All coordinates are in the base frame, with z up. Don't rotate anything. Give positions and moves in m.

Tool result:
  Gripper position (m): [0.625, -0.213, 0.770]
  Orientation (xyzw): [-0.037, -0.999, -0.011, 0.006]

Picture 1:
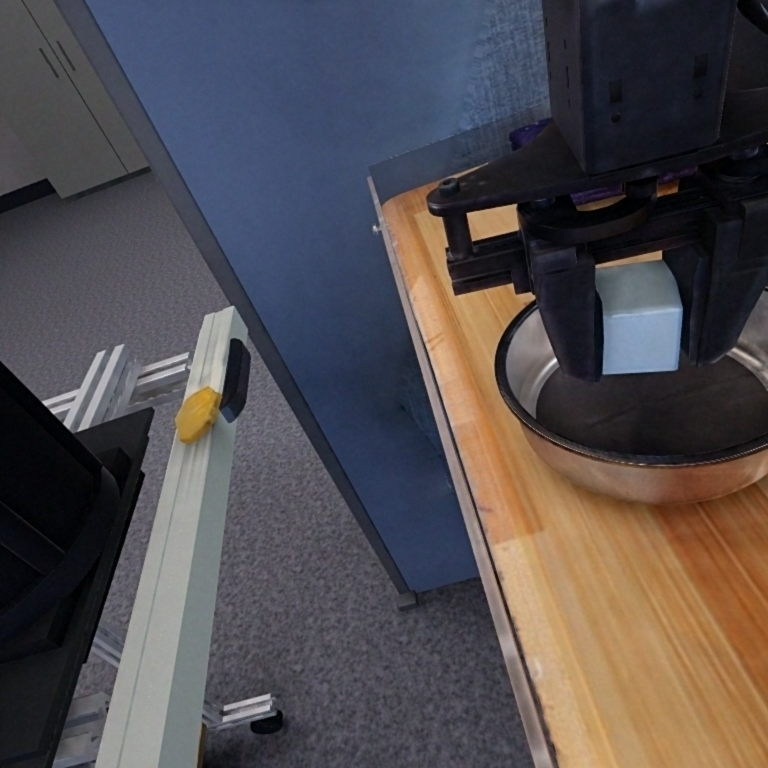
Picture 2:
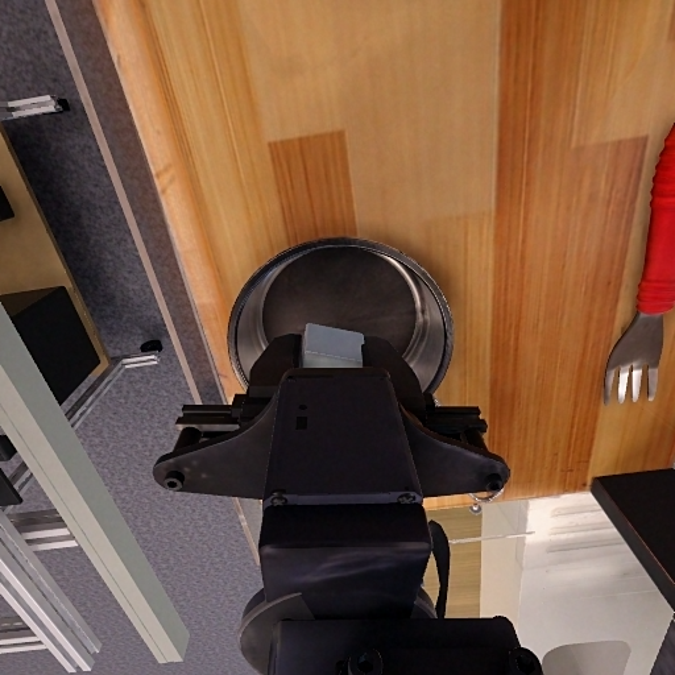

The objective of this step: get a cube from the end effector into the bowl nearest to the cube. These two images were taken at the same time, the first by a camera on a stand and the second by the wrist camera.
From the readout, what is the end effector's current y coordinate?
-0.213
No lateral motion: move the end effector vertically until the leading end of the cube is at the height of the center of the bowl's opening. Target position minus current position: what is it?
[0.000, 0.000, -0.001]
